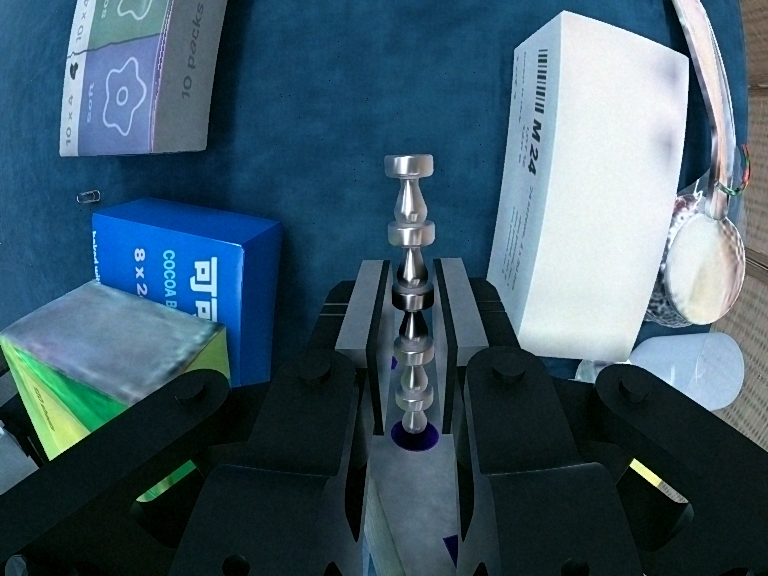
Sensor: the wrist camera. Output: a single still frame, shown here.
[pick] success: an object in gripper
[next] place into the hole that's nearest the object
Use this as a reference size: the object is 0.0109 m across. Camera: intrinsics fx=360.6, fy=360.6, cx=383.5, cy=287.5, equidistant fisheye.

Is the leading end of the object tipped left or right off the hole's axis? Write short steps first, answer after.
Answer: Leading end at (414, 427)
50 mm back along its center line: (412, 274)
If it were straight, that would be at (435, 275)
The difference has a component of 22.6 px left
At about 4.1 px/mm, that's 22.6 / 4.1 = 5.5 mm
Its rear end leans asin(5.5 / 50) = 6° that way, so its leading end points right
Answer: Right

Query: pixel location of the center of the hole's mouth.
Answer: (414, 434)

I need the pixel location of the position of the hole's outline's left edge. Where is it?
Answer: (393, 431)

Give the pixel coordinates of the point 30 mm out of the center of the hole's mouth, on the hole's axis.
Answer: (426, 354)

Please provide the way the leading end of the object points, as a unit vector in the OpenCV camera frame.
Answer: [0.05, 0.93, 0.36]

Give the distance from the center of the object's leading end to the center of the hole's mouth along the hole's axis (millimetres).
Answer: 2.3 mm

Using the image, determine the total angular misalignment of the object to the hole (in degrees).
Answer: 6°
